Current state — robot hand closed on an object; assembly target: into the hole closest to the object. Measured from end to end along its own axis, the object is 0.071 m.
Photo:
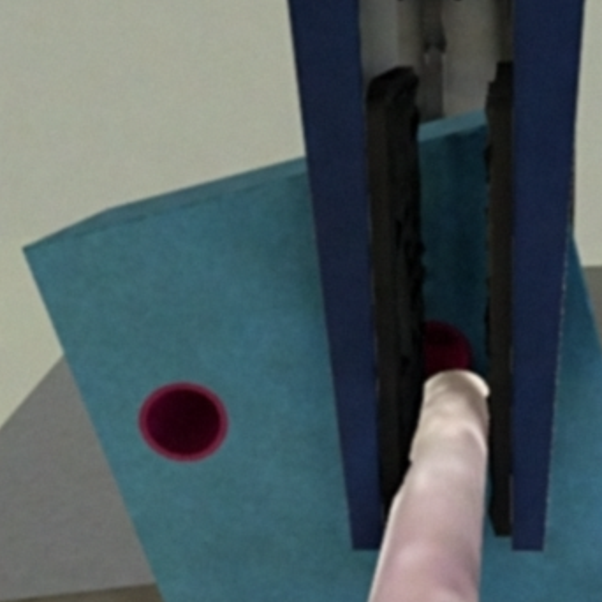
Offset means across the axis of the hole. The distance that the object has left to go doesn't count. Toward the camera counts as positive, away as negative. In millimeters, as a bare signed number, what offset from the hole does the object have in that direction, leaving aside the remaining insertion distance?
-2.6

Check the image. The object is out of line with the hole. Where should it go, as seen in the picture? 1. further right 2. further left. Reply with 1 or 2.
2

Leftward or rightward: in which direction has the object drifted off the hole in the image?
Rightward
